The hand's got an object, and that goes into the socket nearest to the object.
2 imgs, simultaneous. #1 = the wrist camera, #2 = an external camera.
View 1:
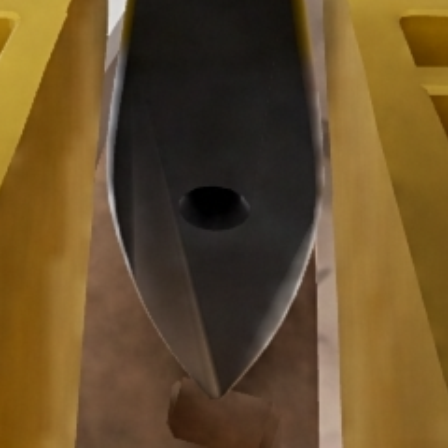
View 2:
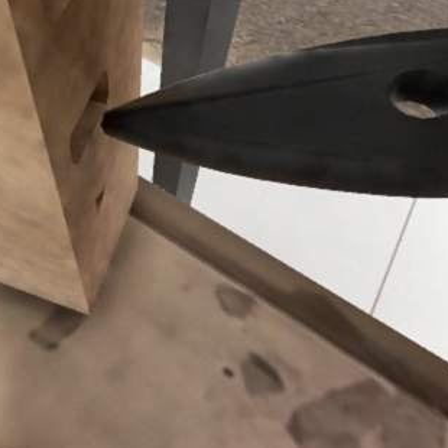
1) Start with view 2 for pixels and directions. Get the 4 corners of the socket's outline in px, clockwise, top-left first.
(107, 64), (109, 99), (73, 171), (67, 140)
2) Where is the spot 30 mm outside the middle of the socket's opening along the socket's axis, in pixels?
(255, 159)
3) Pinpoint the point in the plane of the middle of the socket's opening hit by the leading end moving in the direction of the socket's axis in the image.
(96, 121)
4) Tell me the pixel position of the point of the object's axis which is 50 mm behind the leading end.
(398, 110)
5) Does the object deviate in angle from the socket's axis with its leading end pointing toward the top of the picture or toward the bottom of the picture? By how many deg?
down, 16°
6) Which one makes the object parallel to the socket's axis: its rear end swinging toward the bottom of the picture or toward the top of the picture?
down
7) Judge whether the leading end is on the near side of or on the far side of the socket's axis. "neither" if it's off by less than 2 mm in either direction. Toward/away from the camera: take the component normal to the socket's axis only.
far side
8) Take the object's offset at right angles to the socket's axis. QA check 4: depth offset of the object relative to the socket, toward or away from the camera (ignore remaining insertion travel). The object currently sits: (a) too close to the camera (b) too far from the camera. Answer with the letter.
b
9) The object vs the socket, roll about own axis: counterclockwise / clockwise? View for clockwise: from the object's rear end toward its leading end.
counterclockwise
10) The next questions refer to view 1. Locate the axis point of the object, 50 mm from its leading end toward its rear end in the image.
(215, 192)
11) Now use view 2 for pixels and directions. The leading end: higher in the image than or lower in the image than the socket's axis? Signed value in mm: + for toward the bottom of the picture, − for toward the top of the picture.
1
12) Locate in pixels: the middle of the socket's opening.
(90, 117)
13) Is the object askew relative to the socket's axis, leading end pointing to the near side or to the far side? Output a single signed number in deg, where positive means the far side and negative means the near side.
3
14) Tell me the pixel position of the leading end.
(103, 123)
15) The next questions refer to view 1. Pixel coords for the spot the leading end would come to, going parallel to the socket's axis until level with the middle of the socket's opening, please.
(213, 390)
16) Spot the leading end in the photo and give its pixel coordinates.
(215, 383)
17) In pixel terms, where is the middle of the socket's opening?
(225, 419)
